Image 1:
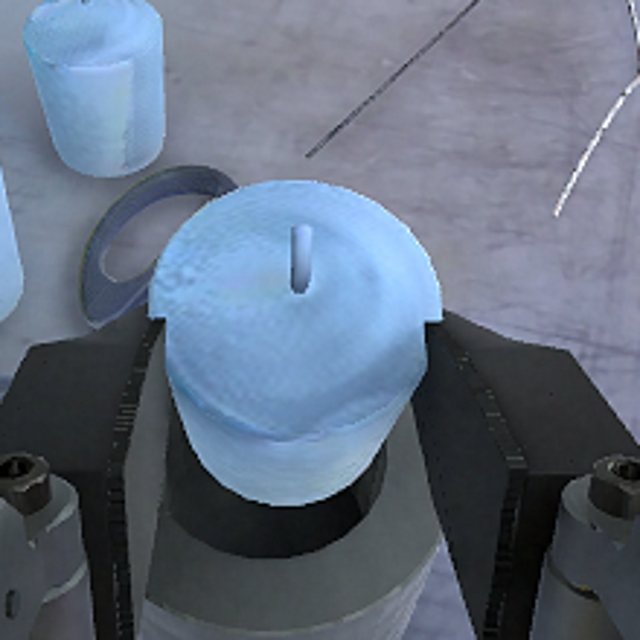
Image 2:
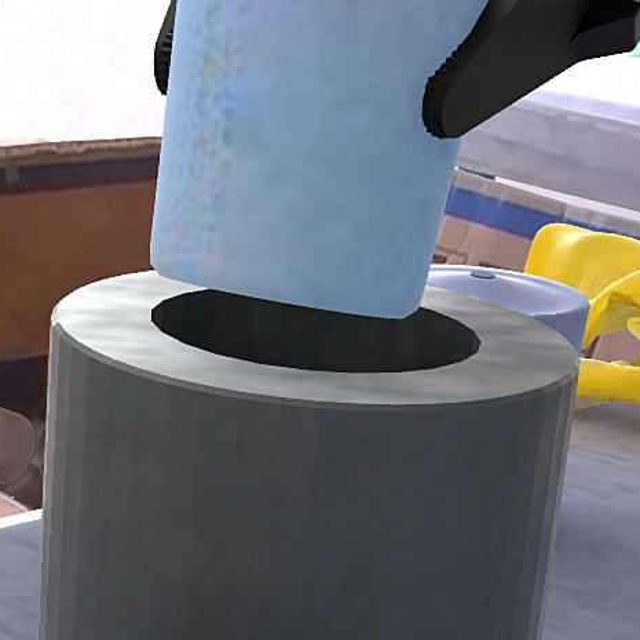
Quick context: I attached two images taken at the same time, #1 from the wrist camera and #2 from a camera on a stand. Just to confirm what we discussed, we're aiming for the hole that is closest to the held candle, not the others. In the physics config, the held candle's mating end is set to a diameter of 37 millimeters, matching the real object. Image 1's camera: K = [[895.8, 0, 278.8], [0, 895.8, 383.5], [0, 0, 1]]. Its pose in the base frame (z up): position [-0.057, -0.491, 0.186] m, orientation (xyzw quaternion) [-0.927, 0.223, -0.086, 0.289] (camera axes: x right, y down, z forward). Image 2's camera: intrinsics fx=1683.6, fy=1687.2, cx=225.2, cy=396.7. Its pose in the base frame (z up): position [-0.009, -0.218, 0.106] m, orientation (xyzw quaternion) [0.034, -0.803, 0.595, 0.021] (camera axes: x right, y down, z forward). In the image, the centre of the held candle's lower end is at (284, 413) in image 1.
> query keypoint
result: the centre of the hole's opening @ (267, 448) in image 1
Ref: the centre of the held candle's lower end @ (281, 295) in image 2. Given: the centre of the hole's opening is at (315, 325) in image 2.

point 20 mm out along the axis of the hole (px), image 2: (330, 165)
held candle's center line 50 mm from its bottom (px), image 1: (299, 260)
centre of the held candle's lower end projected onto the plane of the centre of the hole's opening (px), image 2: (278, 328)
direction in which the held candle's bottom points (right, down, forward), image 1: [-0.03, 0.39, 0.92]
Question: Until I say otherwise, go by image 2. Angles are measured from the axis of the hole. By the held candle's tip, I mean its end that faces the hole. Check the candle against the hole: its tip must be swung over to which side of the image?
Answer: Right
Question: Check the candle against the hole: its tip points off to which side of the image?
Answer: Left
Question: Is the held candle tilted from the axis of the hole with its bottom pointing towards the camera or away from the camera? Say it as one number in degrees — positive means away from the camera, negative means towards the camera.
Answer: -11
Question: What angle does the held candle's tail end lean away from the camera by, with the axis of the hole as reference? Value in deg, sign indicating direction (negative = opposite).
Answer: +11
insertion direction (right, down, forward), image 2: [-0.07, 0.95, 0.29]
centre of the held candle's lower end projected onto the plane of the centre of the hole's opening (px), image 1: (284, 426)
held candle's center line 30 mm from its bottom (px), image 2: (325, 49)
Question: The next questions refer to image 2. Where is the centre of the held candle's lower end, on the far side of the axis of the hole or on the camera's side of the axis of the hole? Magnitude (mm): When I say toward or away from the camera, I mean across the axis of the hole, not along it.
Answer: camera's side, 2.8 mm
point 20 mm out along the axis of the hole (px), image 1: (270, 380)
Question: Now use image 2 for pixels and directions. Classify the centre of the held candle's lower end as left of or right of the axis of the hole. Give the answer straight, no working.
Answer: left
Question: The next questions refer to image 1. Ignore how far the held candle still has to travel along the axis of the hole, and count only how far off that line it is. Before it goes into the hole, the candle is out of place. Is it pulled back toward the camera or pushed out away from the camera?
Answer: Pushed out
